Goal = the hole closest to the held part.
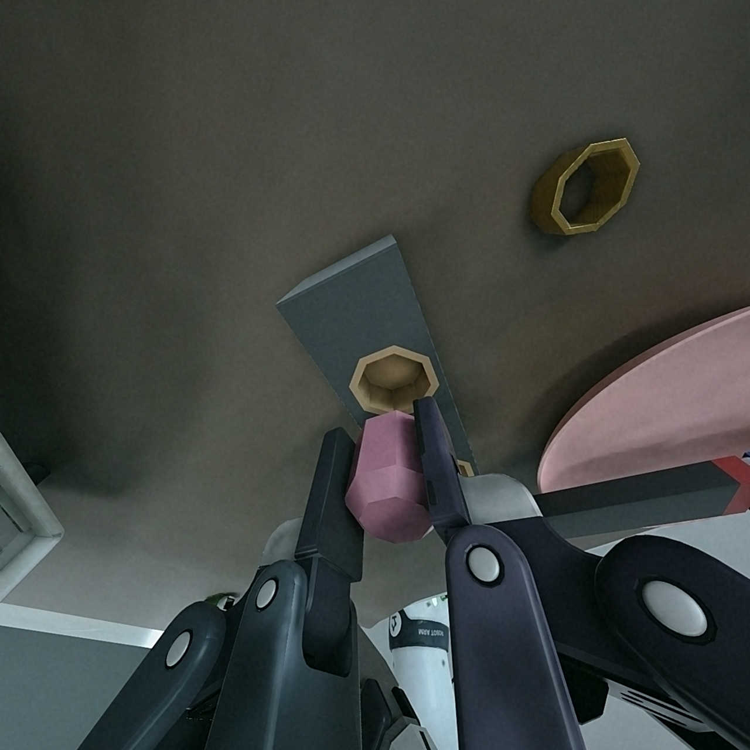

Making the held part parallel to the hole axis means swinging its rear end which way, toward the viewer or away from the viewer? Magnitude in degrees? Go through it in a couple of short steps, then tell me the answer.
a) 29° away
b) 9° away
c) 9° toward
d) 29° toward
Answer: Leading end at (396, 443)
30 mm back along its center line: (395, 521)
If it were straight, that would be at (402, 531)
The difference has a component of 8.0 px toward the viewer
At about 1.79 px/mm, that's 8.0 / 1.79 = 4.5 mm
Its rear end leans asin(4.5 / 30) = 9° that way, so its leading end points away from the viewer
So: b

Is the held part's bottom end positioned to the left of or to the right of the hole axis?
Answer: left

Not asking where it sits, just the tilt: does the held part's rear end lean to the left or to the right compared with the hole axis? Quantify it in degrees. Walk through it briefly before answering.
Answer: Leading end at (396, 443)
30 mm back along its center line: (395, 521)
If it were straight, that would be at (402, 531)
The difference has a component of 5.9 px to the left
At about 3.74 px/mm, that's 5.9 / 3.74 = 1.6 mm
Its rear end leans asin(1.6 / 30) = 3° that way, so its leading end points to the right
So: left, 3°

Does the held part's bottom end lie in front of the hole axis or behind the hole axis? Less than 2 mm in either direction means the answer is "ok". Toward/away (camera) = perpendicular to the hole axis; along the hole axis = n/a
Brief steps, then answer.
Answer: Leading end at (396, 443), hole at (393, 385)
Gap along the axis ≈ 22.5 mm
Pushed straight in, it lands at (393, 404)
Its miss has a component of 18.1 px away from the viewer
Scale that way ≈ 1.77 px/mm
Offset = 18.1 / 1.77 = 10.2 mm
So: behind

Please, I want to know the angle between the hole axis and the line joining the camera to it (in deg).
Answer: 37°

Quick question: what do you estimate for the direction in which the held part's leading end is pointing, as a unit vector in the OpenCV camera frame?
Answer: [0.08, -0.43, 0.90]

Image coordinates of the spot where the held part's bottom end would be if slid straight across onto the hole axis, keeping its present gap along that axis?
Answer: (397, 423)
